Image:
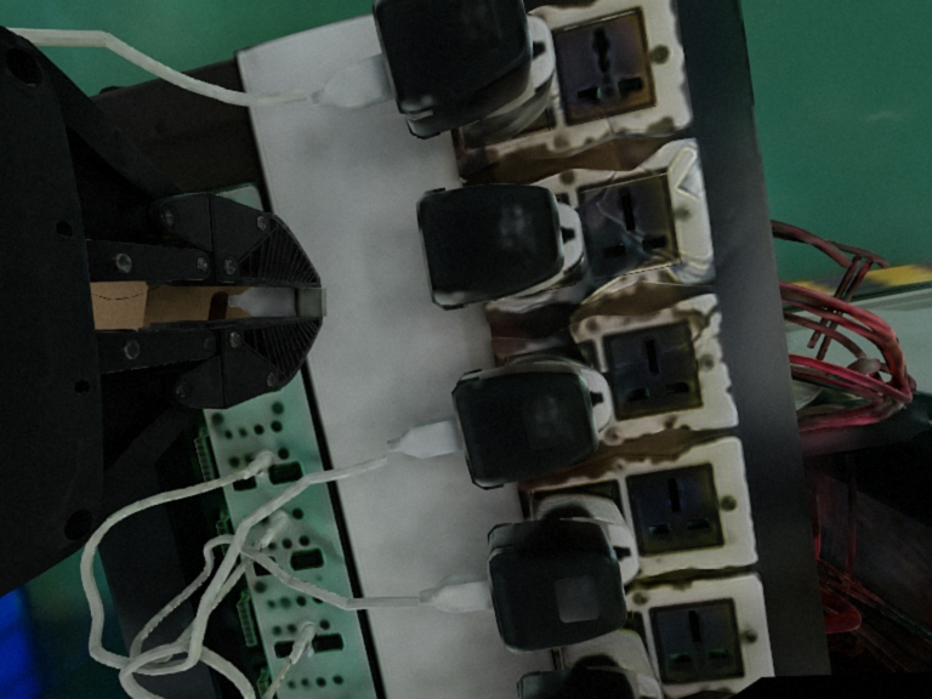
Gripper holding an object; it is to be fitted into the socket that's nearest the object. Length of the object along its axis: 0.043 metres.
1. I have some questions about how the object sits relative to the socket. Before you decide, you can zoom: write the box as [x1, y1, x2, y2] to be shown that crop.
[180, 230, 380, 430]
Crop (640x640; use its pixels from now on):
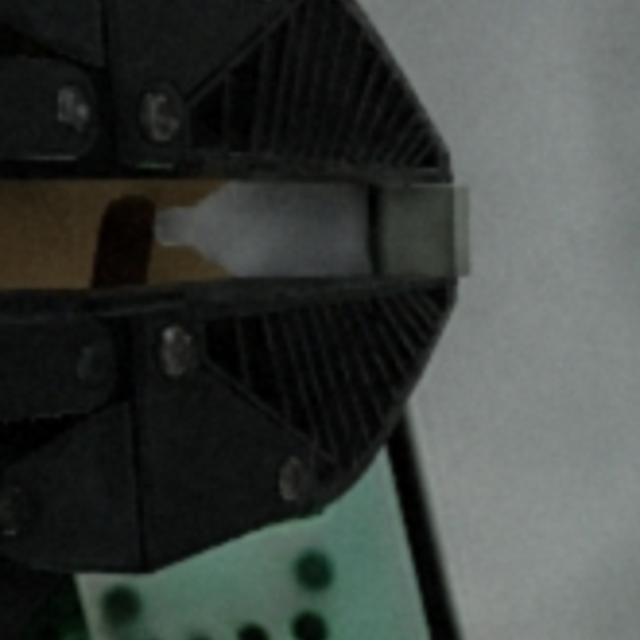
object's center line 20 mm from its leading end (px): (301, 229)
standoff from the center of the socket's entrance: 2.4 mm
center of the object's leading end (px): (164, 227)
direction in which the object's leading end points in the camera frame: [-0.99, -0.03, 0.12]

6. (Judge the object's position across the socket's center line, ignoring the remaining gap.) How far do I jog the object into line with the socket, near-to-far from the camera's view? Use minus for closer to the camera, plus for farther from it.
-3.1 mm

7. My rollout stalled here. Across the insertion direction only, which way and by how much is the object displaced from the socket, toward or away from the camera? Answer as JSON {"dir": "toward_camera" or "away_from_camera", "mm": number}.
{"dir": "away_from_camera", "mm": 3.1}

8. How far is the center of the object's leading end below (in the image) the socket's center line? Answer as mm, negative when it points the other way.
-7.3

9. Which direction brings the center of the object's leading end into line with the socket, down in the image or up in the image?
down
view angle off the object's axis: 54 deg

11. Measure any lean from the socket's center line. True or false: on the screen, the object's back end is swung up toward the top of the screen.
True

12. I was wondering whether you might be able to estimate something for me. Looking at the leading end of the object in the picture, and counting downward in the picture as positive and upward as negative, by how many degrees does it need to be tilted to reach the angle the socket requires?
-12°
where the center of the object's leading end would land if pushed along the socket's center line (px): (147, 222)

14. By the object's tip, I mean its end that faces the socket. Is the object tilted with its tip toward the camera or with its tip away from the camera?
It's tilted 7° with its tip away from the camera.

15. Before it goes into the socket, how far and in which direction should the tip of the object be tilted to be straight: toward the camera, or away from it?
7° toward the camera
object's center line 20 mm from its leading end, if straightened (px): (305, 262)
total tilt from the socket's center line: 14 deg
